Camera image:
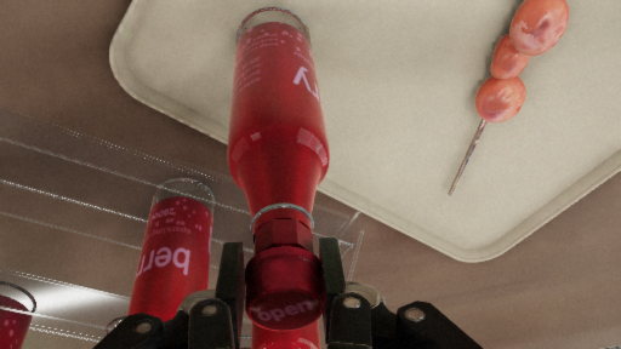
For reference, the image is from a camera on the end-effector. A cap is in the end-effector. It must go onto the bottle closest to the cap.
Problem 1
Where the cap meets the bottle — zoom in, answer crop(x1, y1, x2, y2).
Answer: crop(210, 200, 350, 340)
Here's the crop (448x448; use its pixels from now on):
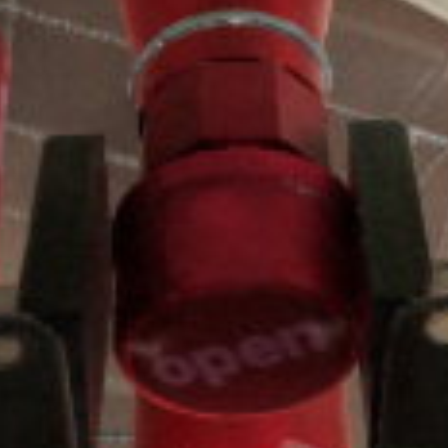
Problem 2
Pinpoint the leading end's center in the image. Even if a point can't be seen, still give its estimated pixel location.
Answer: (236, 228)
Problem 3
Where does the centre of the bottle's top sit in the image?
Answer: (235, 199)
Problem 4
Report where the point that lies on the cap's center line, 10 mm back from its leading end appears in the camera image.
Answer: (238, 299)
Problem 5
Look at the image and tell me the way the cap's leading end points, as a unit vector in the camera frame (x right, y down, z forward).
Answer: [-0.06, -0.67, 0.74]
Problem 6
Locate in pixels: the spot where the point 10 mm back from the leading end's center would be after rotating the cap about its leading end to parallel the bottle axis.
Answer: (240, 298)
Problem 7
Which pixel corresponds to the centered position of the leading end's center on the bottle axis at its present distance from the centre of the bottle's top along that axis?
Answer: (237, 237)
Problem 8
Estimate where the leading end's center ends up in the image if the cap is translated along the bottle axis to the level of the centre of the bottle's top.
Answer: (234, 189)
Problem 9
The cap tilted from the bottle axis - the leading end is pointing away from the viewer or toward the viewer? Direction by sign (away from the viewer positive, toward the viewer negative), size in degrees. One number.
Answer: -1.0
